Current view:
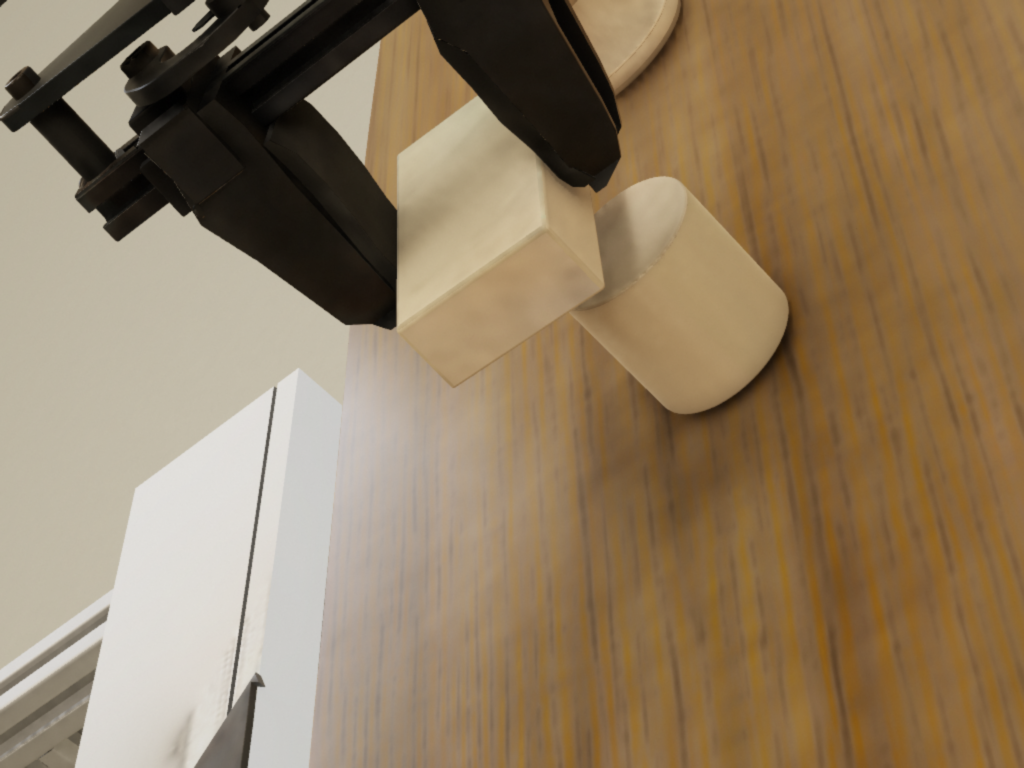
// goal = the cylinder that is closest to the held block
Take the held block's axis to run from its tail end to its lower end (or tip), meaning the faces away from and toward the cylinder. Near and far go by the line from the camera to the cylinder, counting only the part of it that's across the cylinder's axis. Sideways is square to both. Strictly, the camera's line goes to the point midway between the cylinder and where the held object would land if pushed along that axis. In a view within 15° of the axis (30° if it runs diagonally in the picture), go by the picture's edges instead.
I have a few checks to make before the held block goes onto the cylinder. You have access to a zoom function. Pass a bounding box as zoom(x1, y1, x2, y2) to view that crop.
zoom(340, 10, 800, 470)
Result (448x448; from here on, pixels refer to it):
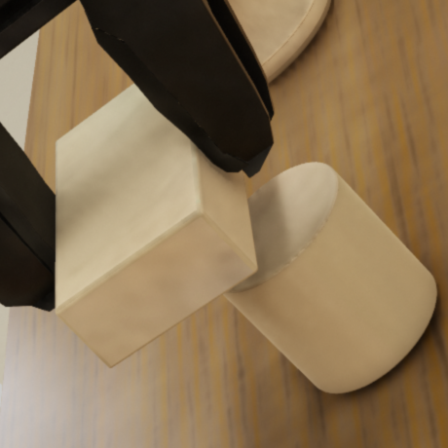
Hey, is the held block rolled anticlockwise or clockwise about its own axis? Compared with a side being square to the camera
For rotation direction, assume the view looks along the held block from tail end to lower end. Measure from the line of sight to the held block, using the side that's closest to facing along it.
clockwise
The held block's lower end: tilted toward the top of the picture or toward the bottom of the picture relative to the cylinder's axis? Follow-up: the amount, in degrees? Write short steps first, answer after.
Lower end at [175, 228]
10 mm back along its center line: [138, 189]
If it were straight, that would be at [136, 191]
The difference has a component of 3.1 px toward the top of the picture
At about 5.91 px/mm, that's 3.1 / 5.91 = 0.5 mm
Its tail end leans asin(0.5 / 10) = 3° that way, so its lower end points toward the bottom of the picture
So: down, 3°
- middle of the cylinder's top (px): [271, 225]
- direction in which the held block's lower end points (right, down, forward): [0.62, 0.64, 0.45]
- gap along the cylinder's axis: 14.2 mm
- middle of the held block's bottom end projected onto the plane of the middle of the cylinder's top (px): [227, 280]
